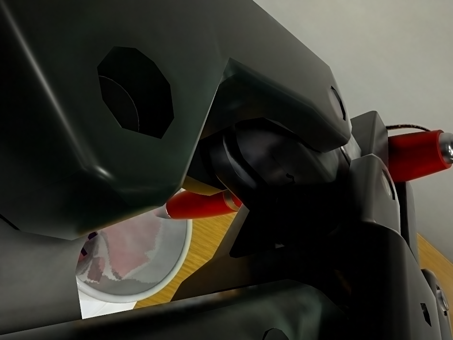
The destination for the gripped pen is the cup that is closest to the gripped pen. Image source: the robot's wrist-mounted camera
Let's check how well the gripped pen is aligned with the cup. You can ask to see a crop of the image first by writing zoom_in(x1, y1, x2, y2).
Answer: zoom_in(0, 70, 270, 340)
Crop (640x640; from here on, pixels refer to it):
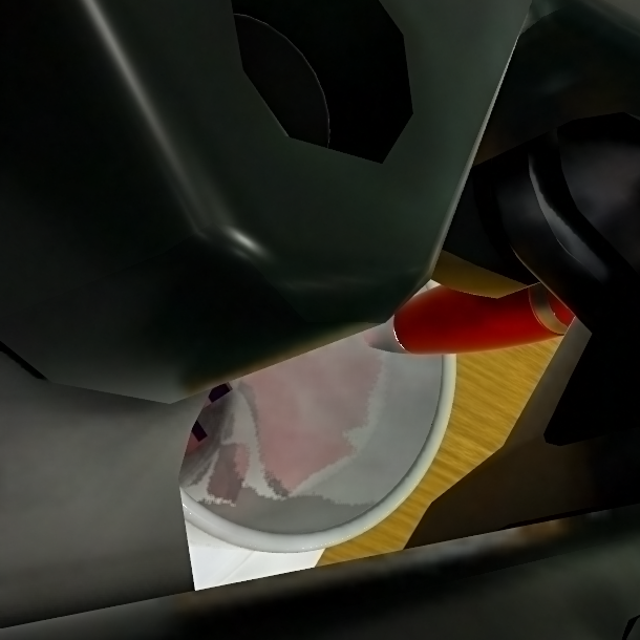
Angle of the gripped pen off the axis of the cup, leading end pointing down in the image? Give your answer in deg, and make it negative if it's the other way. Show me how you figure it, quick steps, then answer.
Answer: Leading end at (371, 335)
30 mm back along its center line: (470, 314)
If it were straight, that would be at (469, 311)
The difference has a component of 2.7 px down in the image
At about 5.9 px/mm, that's 2.7 / 5.9 = 0.5 mm
Its tail end leans asin(0.5 / 30) = 1° that way, so its leading end points up in the image
Answer: -1
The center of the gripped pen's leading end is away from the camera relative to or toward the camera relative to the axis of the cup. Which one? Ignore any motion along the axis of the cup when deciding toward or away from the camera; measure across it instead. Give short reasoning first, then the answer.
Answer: Leading end at (371, 335), cup at (306, 349)
Gap along the axis ≈ 44.3 mm
Pushed straight in, it lands at (260, 363)
Its miss has a component of 47.8 px toward the camera
Scale that way ≈ 3.98 px/mm
Offset = 47.8 / 3.98 = 12.0 mm
Answer: Toward
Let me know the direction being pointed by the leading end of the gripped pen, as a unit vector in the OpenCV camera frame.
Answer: [-0.68, 0.19, 0.71]
